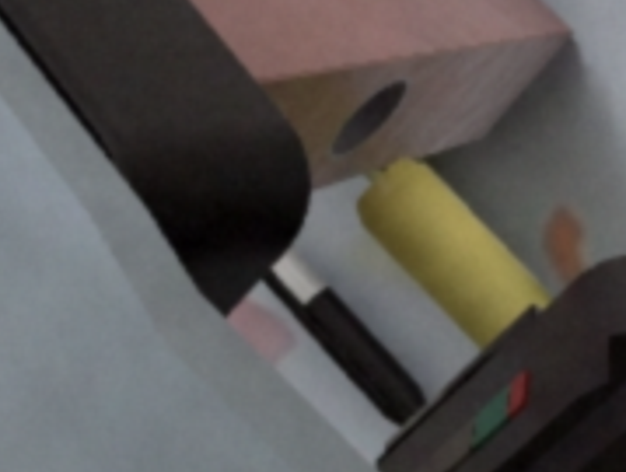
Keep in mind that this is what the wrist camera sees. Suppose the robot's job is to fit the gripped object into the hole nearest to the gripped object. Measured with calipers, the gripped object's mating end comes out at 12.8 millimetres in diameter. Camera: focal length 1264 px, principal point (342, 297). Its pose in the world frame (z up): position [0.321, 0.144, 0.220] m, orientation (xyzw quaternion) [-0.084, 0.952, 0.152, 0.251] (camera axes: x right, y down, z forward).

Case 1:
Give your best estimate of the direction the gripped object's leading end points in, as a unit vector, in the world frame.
[0.81, -0.58, 0.07]
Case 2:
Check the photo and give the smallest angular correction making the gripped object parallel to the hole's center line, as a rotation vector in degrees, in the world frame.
[2, 3, 2]
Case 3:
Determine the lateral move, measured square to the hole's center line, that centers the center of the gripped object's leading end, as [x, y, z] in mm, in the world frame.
[-4.1, -6.1, 3.1]
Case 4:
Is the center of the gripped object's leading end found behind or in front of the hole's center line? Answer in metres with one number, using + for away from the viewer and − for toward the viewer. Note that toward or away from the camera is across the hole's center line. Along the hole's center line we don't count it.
0.006
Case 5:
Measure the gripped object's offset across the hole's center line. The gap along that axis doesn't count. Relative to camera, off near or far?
Far
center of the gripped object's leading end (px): (380, 182)
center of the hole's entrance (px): (369, 118)
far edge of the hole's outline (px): (378, 128)
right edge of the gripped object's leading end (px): (408, 154)
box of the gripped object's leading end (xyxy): [351, 154, 408, 209]
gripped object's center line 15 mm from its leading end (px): (451, 256)
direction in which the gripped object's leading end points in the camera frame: [-0.68, -0.72, 0.11]
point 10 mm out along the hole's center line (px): (417, 168)
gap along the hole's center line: 0.006 m
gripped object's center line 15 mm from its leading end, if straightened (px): (450, 255)
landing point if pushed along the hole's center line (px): (351, 152)
